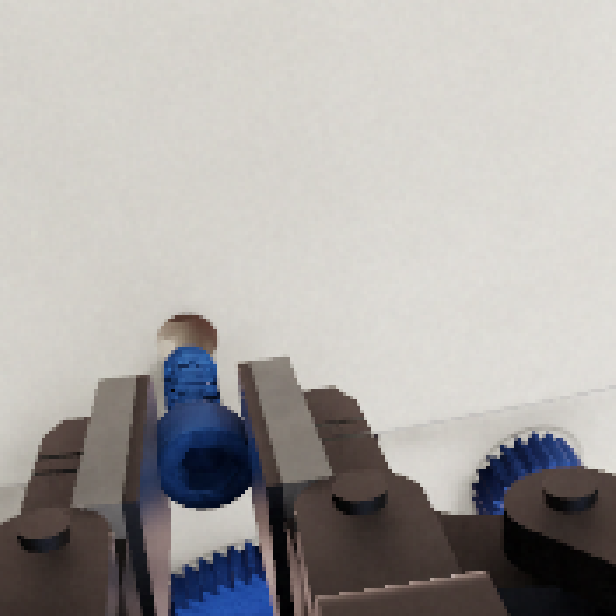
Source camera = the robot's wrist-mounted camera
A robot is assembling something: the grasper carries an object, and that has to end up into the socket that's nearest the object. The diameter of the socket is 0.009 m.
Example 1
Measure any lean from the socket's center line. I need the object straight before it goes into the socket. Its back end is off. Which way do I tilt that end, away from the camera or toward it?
Away from the camera.
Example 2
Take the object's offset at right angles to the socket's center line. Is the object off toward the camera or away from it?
away
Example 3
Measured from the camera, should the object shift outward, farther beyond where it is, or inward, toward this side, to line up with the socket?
Inward
